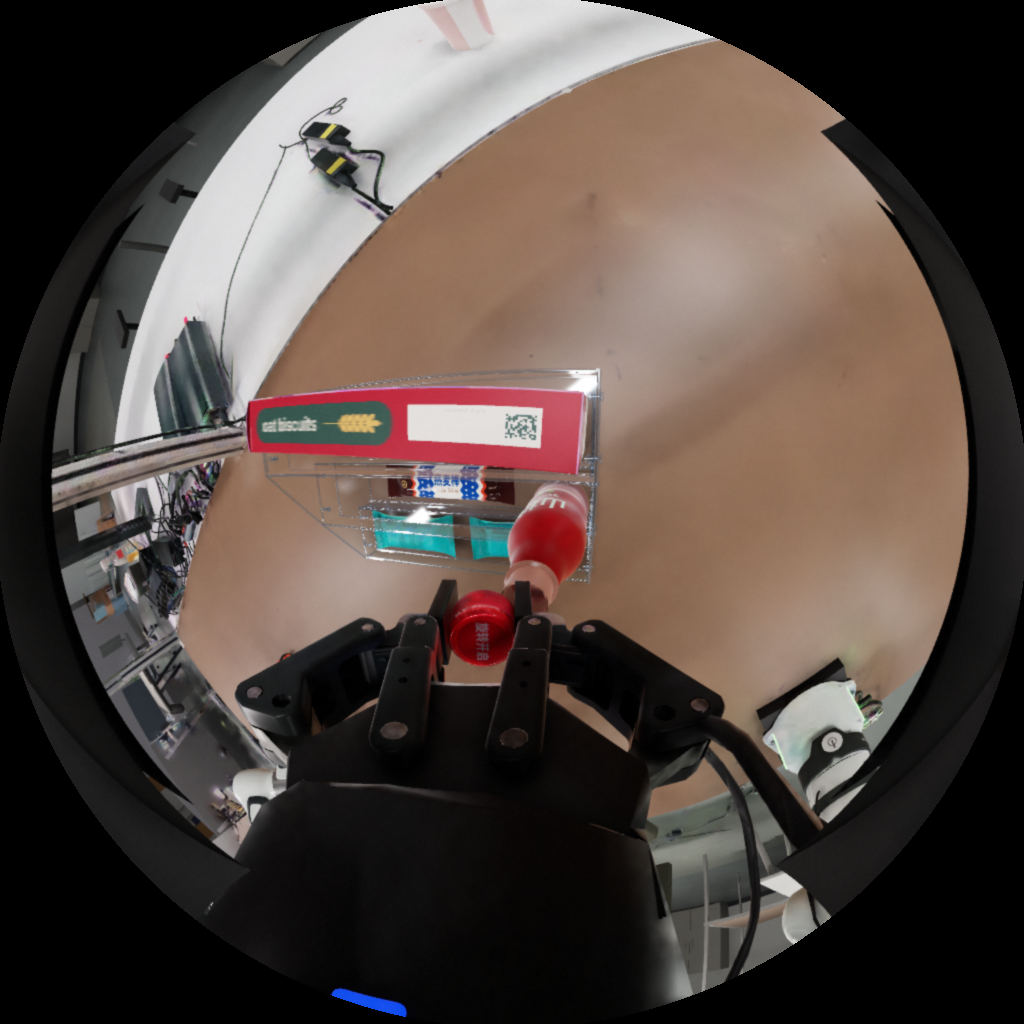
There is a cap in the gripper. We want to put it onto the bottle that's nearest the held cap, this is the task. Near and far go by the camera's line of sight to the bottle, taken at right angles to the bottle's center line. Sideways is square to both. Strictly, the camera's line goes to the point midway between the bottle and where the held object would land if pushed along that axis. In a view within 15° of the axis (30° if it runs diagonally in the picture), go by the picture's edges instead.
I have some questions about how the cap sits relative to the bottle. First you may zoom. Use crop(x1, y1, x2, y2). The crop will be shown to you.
crop(430, 510, 590, 670)
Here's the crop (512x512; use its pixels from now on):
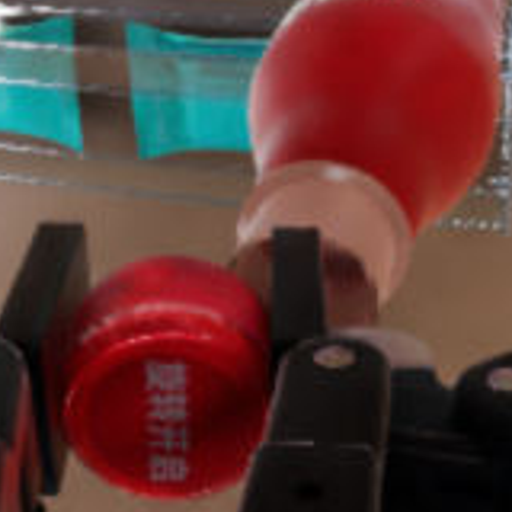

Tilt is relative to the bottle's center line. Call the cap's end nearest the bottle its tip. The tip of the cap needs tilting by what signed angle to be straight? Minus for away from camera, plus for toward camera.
+9°

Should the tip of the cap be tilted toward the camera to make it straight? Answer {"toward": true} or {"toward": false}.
{"toward": true}

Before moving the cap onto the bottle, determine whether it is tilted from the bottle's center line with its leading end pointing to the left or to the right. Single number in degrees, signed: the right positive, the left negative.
-12

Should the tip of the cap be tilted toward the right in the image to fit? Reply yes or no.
yes

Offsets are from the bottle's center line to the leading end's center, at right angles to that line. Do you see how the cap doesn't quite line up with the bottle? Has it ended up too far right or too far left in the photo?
It's ended up too far left.

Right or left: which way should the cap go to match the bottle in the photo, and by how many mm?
Right, 13 mm
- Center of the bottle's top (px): (300, 298)
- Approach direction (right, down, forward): [0.23, -0.28, 0.93]
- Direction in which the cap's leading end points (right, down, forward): [-0.02, -0.23, 0.97]
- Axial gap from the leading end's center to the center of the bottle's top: 19 mm
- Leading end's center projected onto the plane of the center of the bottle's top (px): (212, 276)
